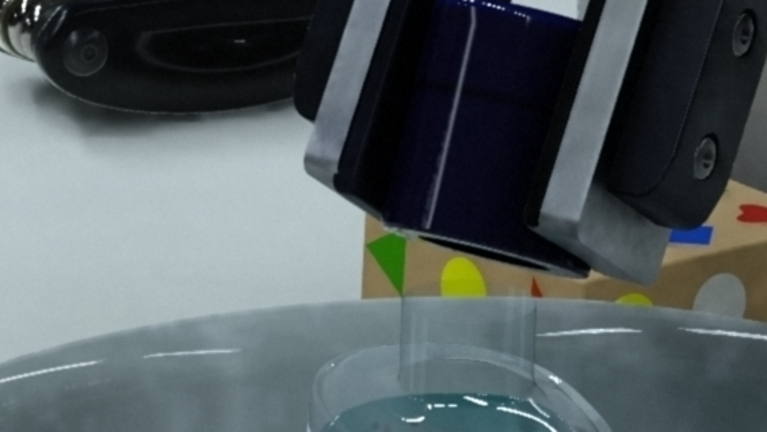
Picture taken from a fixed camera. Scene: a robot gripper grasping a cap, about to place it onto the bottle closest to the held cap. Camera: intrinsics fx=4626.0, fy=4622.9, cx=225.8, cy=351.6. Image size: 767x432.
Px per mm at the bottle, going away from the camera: 3.1
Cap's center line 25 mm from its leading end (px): (539, 35)
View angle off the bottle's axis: 70°
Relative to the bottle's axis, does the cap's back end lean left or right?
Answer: Right
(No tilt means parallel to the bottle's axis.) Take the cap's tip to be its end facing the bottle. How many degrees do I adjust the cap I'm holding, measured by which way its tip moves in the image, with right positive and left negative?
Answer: 13°
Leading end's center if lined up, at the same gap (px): (467, 257)
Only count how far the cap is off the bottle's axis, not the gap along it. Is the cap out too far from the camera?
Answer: Yes
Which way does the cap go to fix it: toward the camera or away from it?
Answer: Toward the camera, 1.7 mm.
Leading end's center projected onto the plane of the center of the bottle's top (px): (480, 375)
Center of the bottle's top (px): (464, 379)
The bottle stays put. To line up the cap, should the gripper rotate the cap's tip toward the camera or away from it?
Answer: Rotate the tip 22° away from the camera.
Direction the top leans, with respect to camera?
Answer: Away from the camera.
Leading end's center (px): (483, 253)
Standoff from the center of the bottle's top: 14.4 mm
